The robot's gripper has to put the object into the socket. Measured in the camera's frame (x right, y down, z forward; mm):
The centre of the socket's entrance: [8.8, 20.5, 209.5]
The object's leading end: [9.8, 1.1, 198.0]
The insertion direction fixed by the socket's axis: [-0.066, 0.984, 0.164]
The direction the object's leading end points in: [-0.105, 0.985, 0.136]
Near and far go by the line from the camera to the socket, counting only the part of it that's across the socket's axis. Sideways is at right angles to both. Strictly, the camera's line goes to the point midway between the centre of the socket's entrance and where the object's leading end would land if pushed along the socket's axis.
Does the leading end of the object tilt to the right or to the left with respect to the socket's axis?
Left
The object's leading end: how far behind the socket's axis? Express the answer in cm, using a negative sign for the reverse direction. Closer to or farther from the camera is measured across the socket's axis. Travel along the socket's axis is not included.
-0.81
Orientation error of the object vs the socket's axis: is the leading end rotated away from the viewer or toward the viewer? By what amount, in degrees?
1.7 deg toward
